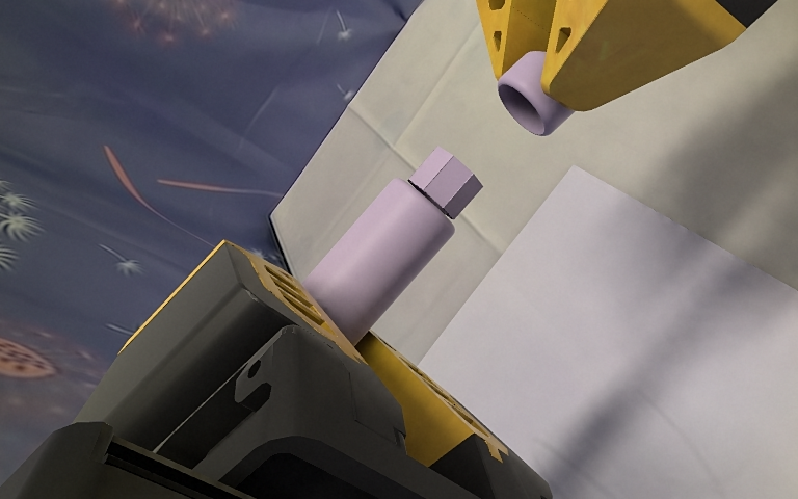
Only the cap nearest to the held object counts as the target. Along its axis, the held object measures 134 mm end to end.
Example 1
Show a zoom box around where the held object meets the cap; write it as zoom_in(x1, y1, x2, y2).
zoom_in(200, 0, 650, 450)
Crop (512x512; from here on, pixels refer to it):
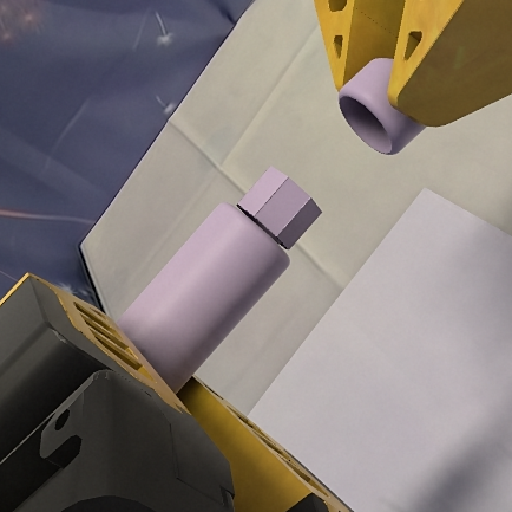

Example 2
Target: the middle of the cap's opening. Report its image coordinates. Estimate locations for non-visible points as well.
x=365, y=125

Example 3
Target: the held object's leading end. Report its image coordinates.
x=294, y=190

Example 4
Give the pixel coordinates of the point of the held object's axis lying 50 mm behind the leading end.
x=152, y=352

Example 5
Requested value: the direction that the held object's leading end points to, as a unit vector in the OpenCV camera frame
[0.66, -0.75, -0.04]

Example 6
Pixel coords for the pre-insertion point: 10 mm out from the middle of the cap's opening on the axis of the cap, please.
x=335, y=152

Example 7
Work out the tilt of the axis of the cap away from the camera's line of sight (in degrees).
70.8°

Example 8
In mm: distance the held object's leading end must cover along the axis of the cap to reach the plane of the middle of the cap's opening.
26.2 mm

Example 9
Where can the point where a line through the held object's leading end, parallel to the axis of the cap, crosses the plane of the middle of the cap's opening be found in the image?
x=378, y=112

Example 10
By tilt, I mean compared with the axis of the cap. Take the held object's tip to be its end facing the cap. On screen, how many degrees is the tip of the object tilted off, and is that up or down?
5.9°, up

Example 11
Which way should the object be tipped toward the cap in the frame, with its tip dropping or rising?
dropping

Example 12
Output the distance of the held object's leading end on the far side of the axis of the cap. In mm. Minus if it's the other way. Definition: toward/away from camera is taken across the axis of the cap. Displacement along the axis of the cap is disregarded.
-12.2

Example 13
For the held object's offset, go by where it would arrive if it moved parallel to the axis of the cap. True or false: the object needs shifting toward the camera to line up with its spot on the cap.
False

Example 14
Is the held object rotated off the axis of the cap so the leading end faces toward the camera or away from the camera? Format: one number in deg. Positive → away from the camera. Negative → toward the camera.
-1.2
